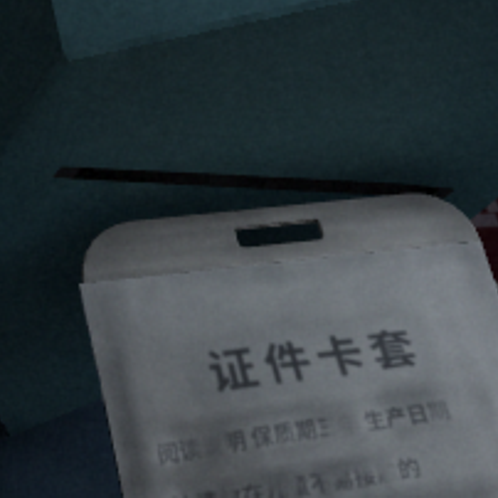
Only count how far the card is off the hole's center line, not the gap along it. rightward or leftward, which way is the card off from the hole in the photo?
leftward
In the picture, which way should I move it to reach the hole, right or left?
right
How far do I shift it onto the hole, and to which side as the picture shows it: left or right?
0.7 mm to the right
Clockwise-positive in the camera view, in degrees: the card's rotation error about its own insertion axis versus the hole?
-18°
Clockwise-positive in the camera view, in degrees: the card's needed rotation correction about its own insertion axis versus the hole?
18°
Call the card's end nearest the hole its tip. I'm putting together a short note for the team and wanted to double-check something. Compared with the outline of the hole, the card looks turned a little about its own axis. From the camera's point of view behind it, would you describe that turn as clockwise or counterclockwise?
Counterclockwise
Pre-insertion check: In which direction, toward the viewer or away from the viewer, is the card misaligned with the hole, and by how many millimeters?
Away from the viewer, 1.8 mm
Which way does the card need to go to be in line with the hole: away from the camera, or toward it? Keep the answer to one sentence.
It needs to go toward the camera.
